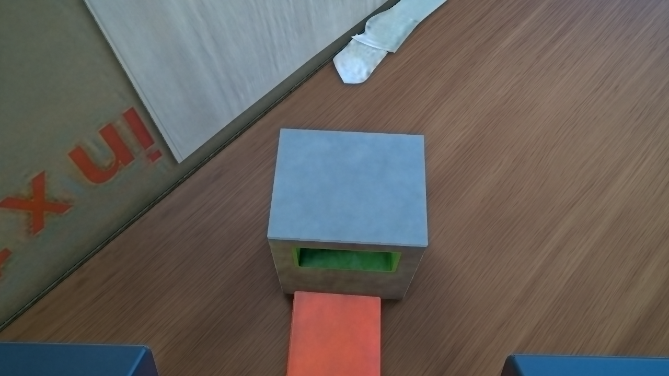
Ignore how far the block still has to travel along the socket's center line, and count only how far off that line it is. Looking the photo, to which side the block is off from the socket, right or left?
Left

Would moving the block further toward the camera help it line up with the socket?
Yes
